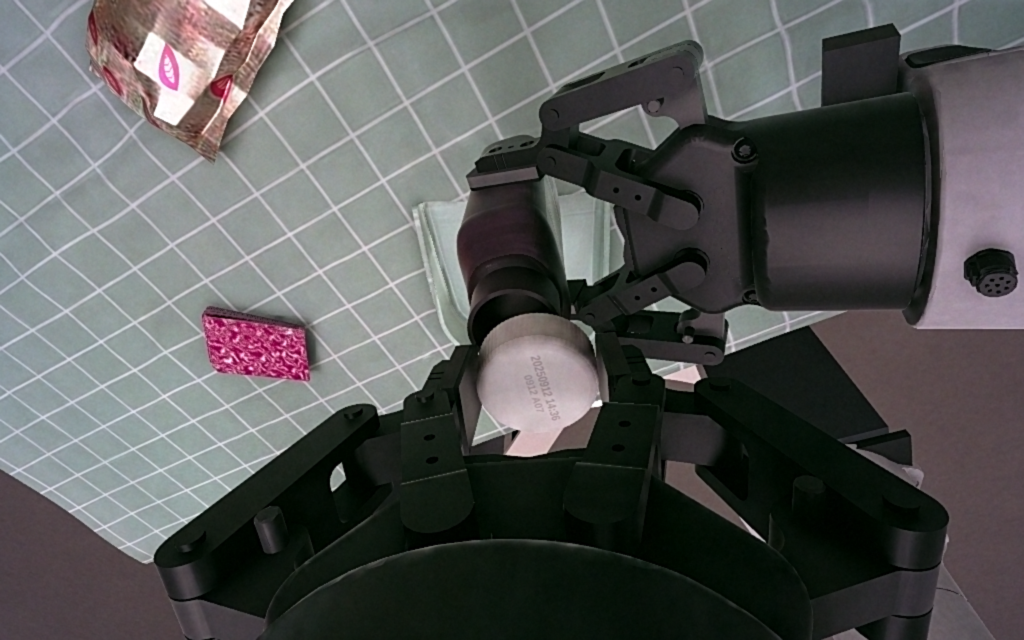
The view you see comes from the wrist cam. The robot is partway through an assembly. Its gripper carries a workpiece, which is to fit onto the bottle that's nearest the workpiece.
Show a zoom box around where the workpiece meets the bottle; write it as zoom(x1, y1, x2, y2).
zoom(380, 230, 640, 490)
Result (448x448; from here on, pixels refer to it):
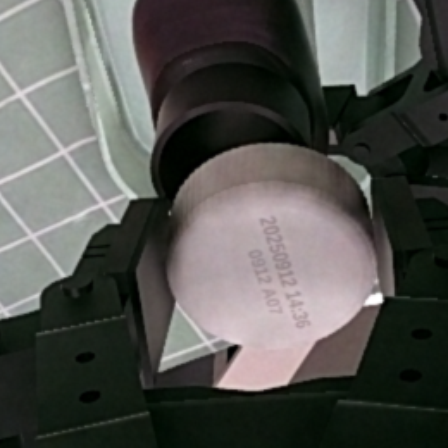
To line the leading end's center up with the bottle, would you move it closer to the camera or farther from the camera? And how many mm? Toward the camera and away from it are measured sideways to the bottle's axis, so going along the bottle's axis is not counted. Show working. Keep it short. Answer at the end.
Leading end at (269, 226), bottle at (231, 172)
Gap along the axis ≈ 10.8 mm
Pushed straight on, it lands at (269, 195)
Its miss has a component of 22.3 px farther from the camera
Scale that way ≈ 3.79 px/mm
Offset = 22.3 / 3.79 = 5.9 mm
Answer: 5.9 mm closer
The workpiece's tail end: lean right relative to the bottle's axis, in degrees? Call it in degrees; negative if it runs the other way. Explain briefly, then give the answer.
Leading end at (269, 226)
10 mm back along its center line: (270, 257)
If it were straight, that would be at (270, 257)
The difference has a component of 0.9 px right
At about 5.06 px/mm, that's 0.9 / 5.06 = 0.2 mm
Its tail end leans asin(0.2 / 10) = 1° that way, so its leading end points left
Answer: 1
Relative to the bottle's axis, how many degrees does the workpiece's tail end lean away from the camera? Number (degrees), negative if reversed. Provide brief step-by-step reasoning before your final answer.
Leading end at (269, 226)
10 mm back along its center line: (270, 257)
If it were straight, that would be at (270, 257)
The difference has a component of 0.3 px closer to the camera
At about 3.91 px/mm, that's 0.3 / 3.91 = 0.1 mm
Its tail end leans asin(0.1 / 10) = 1° that way, so its leading end points farther from the camera
Answer: -1
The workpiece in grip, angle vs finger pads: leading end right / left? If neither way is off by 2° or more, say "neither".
neither
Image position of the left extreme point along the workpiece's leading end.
(169, 224)
